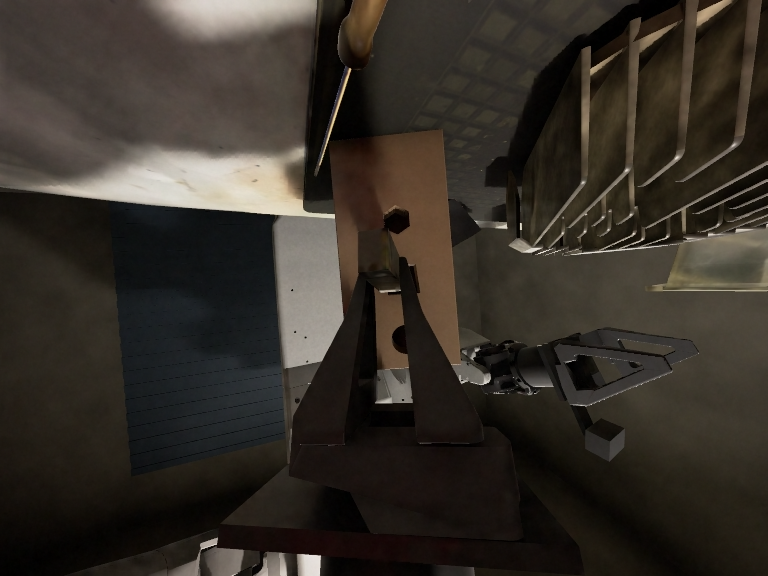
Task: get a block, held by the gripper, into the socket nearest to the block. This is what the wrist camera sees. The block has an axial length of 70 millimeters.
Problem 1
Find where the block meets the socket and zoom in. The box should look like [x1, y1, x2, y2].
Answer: [350, 230, 450, 330]
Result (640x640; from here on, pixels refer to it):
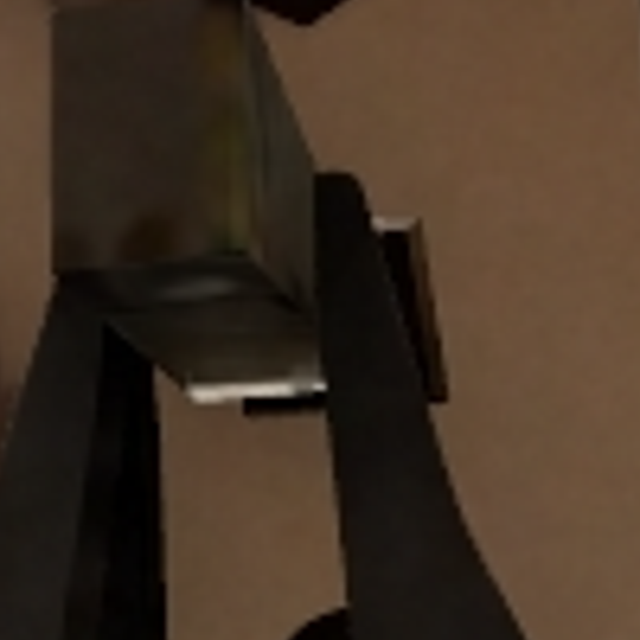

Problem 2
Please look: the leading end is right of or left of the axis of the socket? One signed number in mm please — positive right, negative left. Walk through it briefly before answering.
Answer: Leading end at (268, 320), socket at (329, 318)
Gap along the axis ≈ 4.0 mm
Pushed straight in, it lands at (268, 321)
Its miss has a component of 60.5 px left
Scale that way ≈ 9.08 px/mm
Offset = 60.5 / 9.08 = 6.7 mm
So: -6.7

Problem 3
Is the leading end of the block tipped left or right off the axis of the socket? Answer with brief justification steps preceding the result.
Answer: Leading end at (268, 320)
50 mm back along its center line: (187, 206)
If it were straight, that would be at (267, 307)
The difference has a component of 80.6 px left
At about 13.57 px/mm, that's 80.6 / 13.57 = 5.9 mm
Its rear end leans asin(5.9 / 50) = 7° that way, so its leading end points right
So: Right

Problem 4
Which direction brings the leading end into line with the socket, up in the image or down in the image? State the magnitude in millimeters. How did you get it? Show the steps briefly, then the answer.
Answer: Leading end at (268, 320), socket at (329, 318)
Gap along the axis ≈ 4.0 mm
Pushed straight in, it lands at (268, 321)
Its miss has a component of 3.2 px down in the image
Scale that way ≈ 9.07 px/mm
Offset = 3.2 / 9.07 = 0.4 mm
So: 0.4 mm up

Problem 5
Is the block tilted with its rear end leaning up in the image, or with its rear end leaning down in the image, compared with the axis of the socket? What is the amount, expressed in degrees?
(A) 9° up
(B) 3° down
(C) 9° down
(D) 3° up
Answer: A

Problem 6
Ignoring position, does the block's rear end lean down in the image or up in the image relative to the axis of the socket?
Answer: Up

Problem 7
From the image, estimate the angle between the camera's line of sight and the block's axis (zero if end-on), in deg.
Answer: 12
